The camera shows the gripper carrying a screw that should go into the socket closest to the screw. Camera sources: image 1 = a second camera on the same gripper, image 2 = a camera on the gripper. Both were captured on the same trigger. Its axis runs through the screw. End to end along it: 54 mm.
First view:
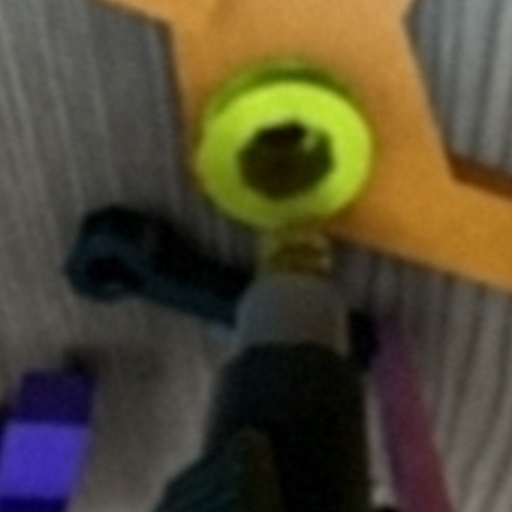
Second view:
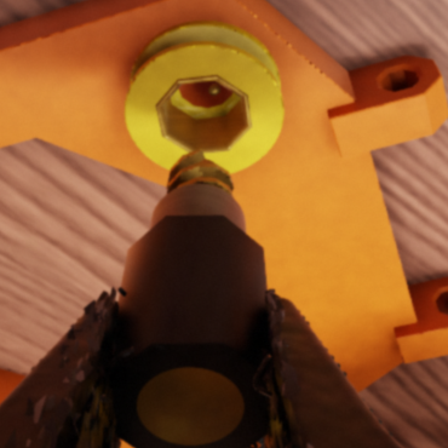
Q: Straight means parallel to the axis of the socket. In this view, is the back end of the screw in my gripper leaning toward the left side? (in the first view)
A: Yes
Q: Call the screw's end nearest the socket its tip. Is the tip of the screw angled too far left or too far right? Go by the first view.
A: Too far right
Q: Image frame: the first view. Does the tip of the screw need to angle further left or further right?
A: Further left
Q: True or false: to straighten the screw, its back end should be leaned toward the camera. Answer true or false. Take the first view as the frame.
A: true
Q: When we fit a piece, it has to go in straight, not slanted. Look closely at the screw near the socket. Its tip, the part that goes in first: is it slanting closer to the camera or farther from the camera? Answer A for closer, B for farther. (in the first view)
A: A
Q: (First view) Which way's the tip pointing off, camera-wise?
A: Toward the camera.
